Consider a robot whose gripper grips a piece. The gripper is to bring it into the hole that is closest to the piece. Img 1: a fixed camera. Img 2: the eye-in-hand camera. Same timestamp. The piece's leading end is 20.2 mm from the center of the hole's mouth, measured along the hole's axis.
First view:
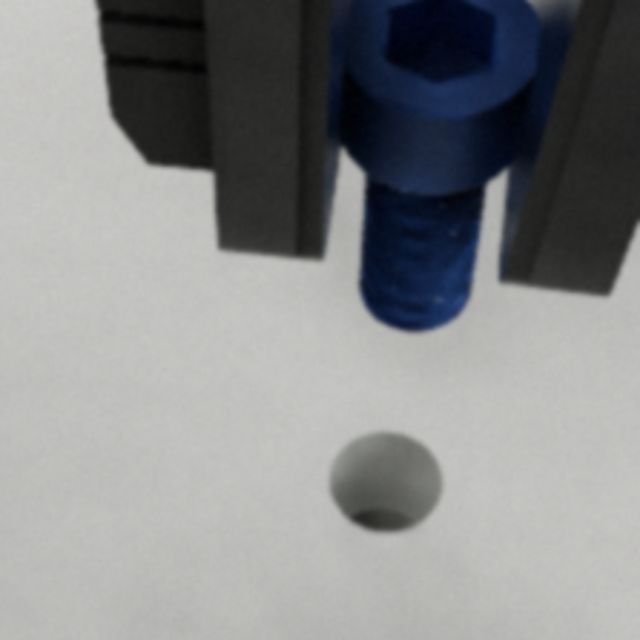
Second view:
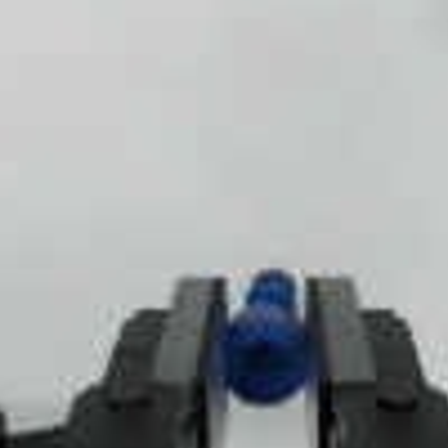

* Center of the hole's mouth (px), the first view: (385, 480)
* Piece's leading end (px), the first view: (414, 289)
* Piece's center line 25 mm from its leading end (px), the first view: (436, 70)
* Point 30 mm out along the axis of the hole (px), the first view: (398, 279)
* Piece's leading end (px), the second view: (272, 300)
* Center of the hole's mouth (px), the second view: (272, 294)
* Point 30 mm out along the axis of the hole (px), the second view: (262, 355)
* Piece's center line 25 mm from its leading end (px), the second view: (265, 356)
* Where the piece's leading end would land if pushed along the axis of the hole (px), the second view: (277, 264)
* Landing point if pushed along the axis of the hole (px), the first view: (404, 422)
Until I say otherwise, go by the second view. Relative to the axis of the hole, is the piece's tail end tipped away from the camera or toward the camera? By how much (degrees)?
Toward, 1°
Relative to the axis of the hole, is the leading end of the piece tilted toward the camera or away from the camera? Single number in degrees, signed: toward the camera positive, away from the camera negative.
-1
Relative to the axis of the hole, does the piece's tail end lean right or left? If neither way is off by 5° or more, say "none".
none
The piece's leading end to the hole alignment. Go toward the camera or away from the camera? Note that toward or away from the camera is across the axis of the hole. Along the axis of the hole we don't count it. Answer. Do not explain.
Away
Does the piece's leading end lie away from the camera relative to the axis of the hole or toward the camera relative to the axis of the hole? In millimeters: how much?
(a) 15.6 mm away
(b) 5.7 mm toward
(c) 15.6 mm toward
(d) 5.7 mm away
b
